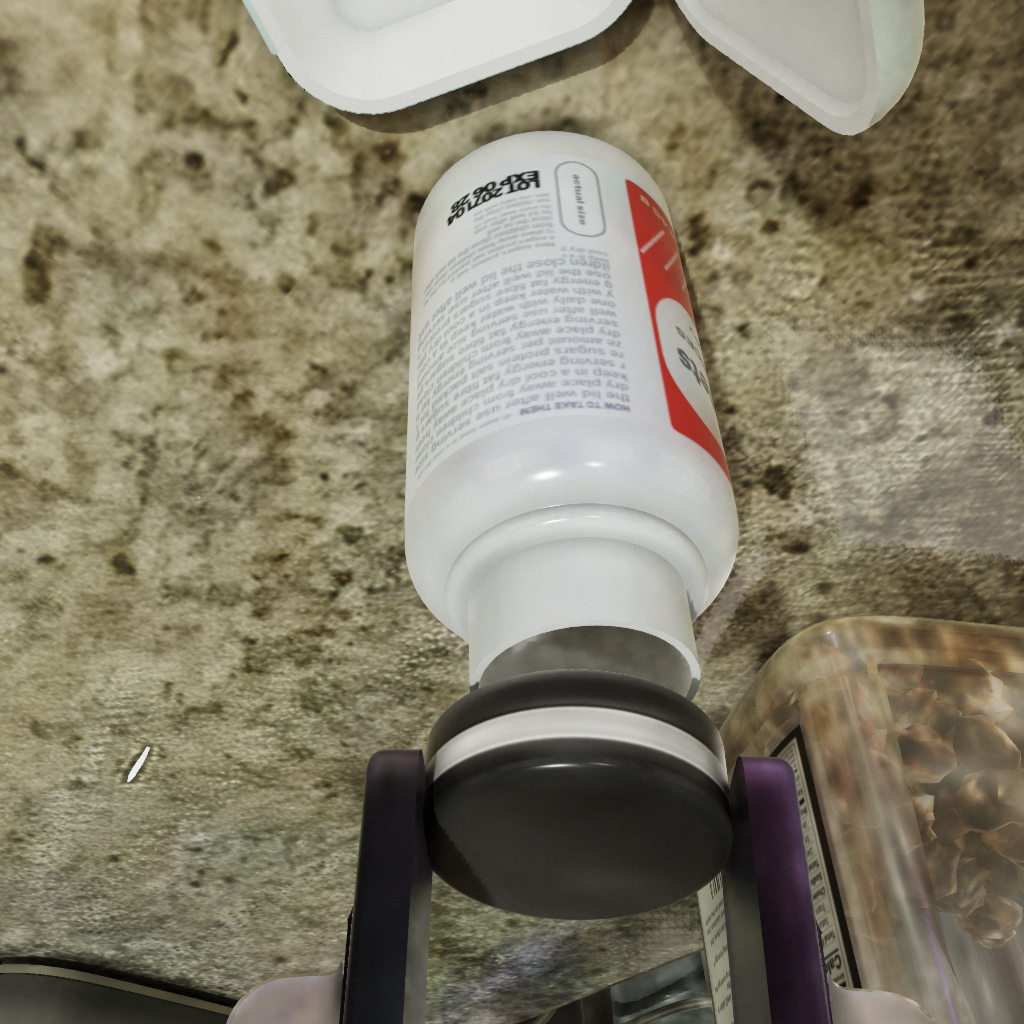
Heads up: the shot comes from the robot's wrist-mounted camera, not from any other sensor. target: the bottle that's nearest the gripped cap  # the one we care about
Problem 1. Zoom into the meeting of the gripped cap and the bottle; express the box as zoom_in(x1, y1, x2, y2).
zoom_in(390, 490, 880, 980)
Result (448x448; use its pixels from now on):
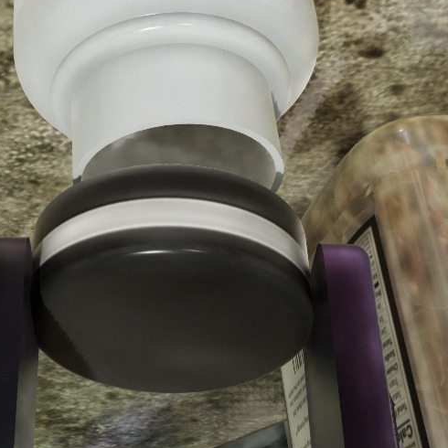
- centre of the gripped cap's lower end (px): [168, 243]
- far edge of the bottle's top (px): [181, 234]
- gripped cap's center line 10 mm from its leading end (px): [168, 304]
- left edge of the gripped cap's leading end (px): [34, 246]
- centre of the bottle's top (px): [177, 181]
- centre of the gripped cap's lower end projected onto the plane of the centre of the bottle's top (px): [164, 195]
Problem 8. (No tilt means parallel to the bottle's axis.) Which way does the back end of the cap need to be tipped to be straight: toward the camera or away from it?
The back end needs to be tipped away from the camera.
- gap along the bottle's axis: 8 mm
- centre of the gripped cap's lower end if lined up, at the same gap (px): [182, 228]
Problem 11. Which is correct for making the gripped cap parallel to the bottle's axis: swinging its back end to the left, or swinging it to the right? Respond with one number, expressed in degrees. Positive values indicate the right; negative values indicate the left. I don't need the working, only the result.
4
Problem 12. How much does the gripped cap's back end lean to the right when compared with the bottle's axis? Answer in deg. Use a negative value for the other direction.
-4
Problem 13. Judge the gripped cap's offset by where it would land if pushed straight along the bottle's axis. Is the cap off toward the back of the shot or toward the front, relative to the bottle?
Toward the back
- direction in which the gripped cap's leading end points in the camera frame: [0.03, -0.71, 0.70]
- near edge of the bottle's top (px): [172, 119]
